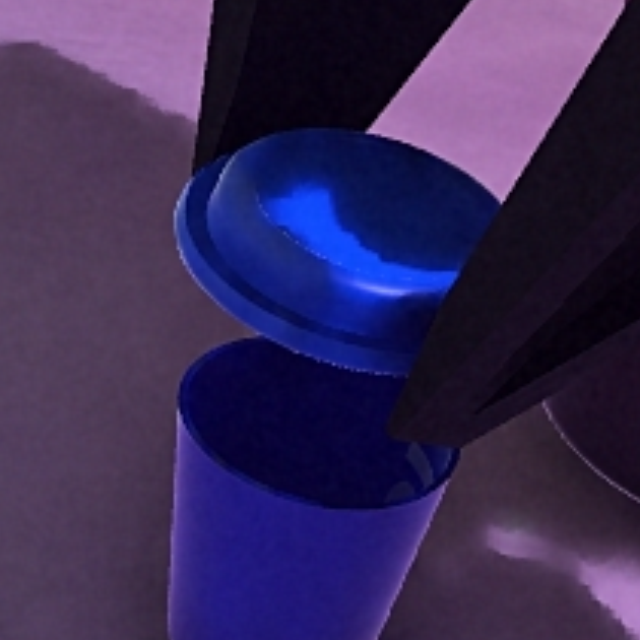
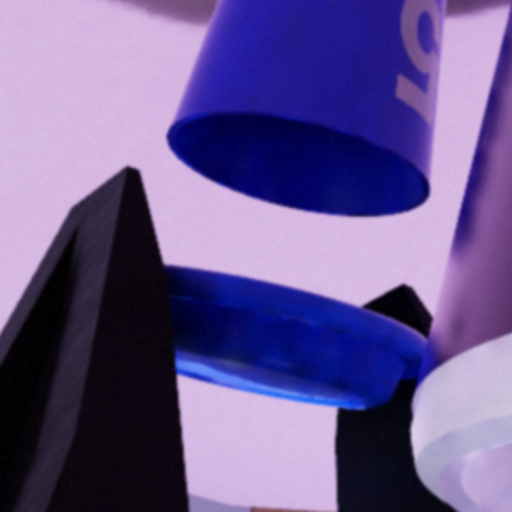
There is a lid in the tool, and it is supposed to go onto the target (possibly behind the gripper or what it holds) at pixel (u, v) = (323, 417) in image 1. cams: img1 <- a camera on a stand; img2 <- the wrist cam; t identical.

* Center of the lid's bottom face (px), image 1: (364, 263)
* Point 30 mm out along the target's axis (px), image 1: (384, 170)
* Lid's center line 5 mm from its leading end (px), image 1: (374, 222)
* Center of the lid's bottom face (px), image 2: (259, 310)
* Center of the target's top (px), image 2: (297, 168)
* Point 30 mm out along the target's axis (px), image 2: (237, 431)
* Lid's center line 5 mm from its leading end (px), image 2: (249, 357)
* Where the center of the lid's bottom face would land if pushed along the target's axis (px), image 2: (295, 156)
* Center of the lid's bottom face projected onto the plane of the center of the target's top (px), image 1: (331, 400)

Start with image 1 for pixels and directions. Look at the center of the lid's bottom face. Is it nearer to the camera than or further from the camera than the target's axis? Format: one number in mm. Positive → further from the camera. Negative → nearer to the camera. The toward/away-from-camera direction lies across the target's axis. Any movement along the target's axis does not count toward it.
3.5

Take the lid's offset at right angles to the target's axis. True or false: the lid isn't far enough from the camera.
False

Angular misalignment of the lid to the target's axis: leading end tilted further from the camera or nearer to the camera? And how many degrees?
Further, 4 deg

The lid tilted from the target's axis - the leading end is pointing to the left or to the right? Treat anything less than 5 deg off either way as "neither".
neither
